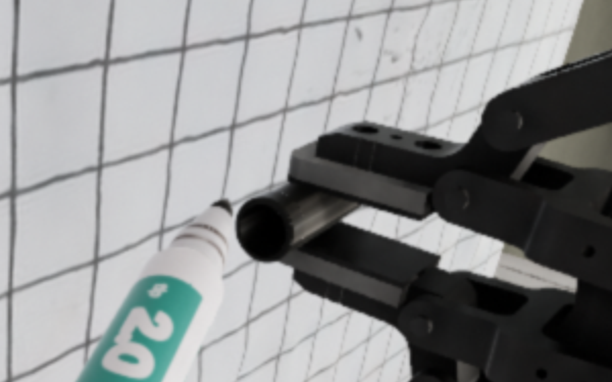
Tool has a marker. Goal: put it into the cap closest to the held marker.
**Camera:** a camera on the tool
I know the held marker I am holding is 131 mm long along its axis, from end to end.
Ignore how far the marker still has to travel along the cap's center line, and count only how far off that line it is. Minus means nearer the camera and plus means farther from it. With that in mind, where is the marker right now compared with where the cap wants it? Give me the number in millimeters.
-12.3 mm

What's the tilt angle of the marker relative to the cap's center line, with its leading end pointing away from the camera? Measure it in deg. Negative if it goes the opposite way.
9

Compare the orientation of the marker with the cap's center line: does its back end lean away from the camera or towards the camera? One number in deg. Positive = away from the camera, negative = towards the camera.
-9

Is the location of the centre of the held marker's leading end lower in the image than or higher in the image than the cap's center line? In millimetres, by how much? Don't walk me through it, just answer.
9.4 mm higher

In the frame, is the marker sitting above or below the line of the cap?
Above

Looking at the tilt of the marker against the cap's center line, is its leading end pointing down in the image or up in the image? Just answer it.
up

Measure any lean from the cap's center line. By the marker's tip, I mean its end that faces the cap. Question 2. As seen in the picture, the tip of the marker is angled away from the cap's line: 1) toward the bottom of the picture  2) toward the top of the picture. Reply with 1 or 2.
2
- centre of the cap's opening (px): (262, 231)
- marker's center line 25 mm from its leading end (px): (192, 265)
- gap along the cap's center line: 24.7 mm
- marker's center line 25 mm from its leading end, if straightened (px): (155, 235)
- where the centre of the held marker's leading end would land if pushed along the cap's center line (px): (285, 173)
